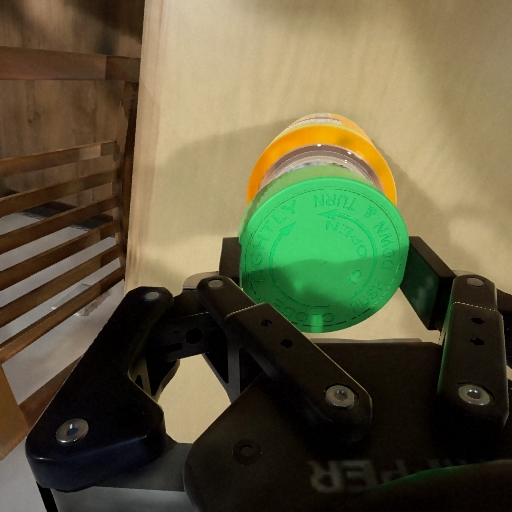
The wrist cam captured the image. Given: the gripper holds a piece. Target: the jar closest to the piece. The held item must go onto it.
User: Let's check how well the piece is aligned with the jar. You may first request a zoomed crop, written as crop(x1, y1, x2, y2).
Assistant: crop(250, 110, 480, 340)
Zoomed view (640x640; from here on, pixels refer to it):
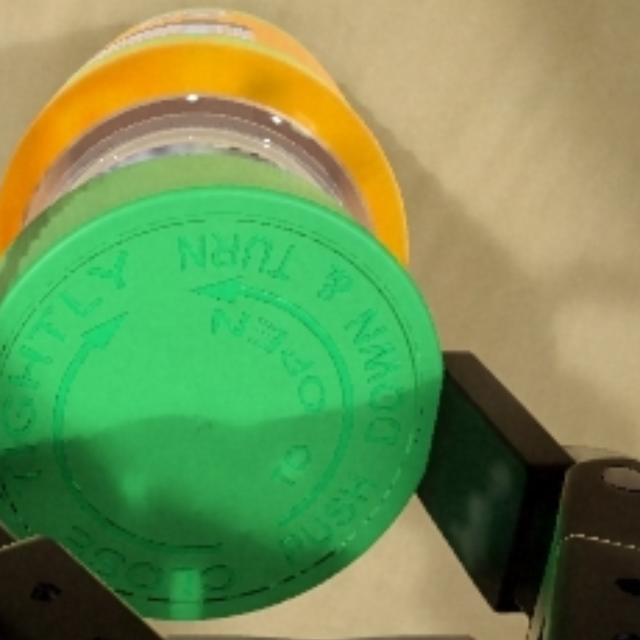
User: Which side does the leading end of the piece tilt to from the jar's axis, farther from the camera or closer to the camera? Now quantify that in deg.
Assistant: Closer, 1°
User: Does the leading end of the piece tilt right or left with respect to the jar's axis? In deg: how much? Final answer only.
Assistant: Left, 11°
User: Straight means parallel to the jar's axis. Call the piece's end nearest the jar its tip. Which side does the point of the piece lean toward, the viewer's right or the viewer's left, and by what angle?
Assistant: The viewer's left, 11°
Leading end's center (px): (183, 374)
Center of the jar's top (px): (189, 314)
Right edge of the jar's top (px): (363, 330)
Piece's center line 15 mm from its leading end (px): (199, 414)
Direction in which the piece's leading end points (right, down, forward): [-0.02, -0.42, 0.91]
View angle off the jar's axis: 18°
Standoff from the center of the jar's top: 30 mm
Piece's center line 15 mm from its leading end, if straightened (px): (179, 411)
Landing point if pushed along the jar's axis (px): (189, 314)
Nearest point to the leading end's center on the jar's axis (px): (183, 373)
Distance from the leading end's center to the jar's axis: 0 mm
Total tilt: 11°
